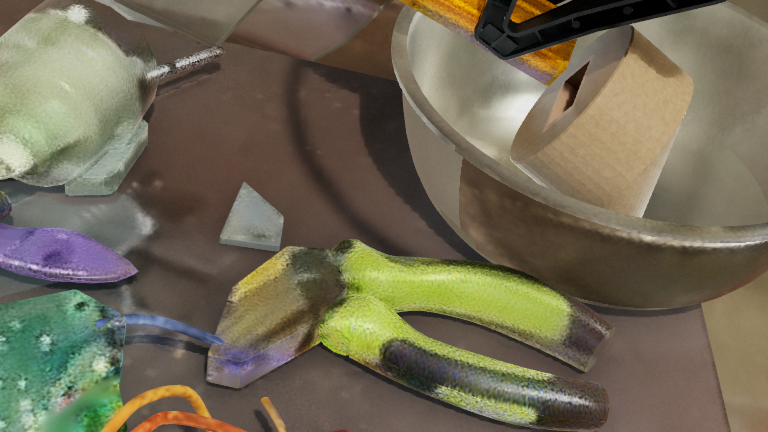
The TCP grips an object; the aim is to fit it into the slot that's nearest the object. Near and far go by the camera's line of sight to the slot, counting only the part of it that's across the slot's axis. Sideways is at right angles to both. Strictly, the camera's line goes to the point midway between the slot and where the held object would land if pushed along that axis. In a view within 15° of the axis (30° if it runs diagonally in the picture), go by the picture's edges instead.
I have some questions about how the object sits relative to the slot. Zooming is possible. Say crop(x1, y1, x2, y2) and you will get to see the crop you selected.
crop(410, 0, 620, 210)
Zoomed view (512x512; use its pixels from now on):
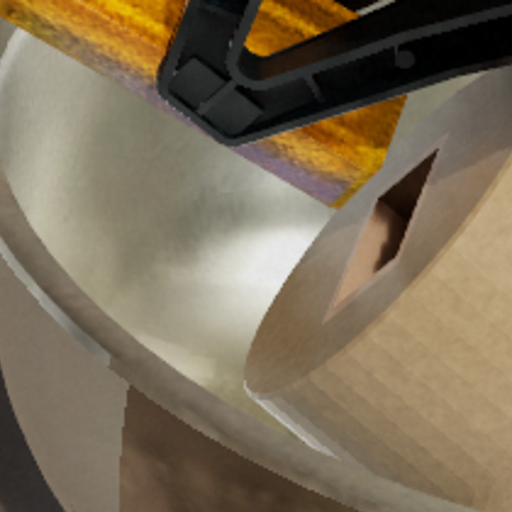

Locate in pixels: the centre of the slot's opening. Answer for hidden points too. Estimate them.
[386, 226]

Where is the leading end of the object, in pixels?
[385, 137]

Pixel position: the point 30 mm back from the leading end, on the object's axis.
[204, 23]

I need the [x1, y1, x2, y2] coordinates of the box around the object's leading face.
[341, 61, 429, 213]

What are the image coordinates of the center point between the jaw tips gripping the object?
[212, 50]

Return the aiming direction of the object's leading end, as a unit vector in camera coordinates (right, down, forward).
[0.86, 0.51, 0.11]

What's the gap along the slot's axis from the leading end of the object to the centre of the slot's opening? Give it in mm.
7.5 mm

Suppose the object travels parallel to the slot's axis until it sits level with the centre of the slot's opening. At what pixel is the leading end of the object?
[425, 171]

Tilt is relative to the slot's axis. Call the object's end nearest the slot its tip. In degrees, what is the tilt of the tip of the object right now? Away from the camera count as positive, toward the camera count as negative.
-3°

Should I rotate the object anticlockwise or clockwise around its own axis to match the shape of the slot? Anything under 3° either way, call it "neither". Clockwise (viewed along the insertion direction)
anticlockwise

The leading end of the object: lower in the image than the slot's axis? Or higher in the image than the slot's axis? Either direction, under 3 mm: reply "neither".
higher

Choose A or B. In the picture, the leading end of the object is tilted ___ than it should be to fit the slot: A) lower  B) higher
B

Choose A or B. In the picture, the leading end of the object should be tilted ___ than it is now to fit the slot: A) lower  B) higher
A

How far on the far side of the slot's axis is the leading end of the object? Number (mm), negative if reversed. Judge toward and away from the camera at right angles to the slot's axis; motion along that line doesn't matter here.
4.2

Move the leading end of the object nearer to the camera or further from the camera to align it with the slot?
nearer
